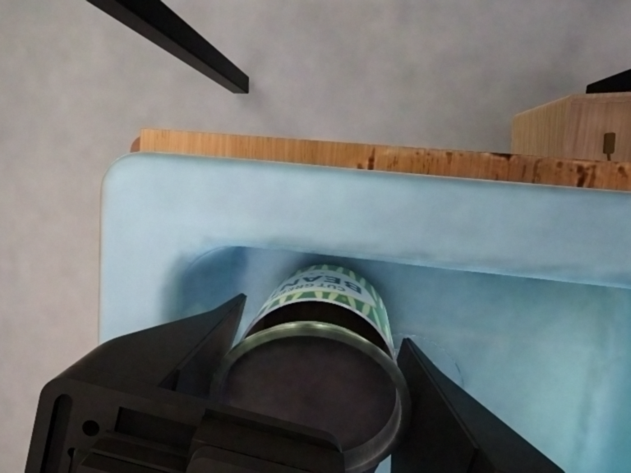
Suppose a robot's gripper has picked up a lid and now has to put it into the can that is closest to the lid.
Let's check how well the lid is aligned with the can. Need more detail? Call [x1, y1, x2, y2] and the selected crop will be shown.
[220, 193, 500, 473]
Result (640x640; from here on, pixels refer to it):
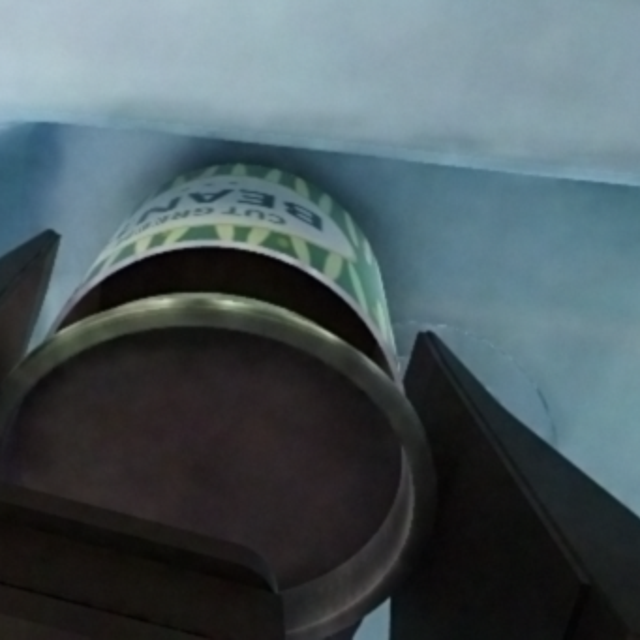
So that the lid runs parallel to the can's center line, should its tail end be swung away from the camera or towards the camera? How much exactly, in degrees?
Towards, 14 degrees
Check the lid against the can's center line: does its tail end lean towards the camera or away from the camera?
Away
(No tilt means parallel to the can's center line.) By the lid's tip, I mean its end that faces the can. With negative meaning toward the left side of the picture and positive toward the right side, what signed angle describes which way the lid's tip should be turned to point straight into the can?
+4°
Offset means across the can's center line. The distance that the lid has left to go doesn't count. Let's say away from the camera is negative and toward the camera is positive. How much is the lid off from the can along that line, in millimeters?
+1.1 mm
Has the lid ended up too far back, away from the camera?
No
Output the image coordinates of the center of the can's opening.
(214,424)
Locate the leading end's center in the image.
(207,450)
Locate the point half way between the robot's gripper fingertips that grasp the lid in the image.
(234,314)
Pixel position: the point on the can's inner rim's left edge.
(36,382)
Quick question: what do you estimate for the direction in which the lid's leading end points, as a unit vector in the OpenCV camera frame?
[0.07, -0.40, 0.91]
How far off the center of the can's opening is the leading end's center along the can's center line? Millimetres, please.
10.3 mm
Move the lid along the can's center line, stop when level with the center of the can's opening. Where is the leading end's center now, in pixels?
(214,417)
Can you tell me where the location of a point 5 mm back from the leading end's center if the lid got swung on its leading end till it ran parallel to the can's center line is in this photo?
(204,467)
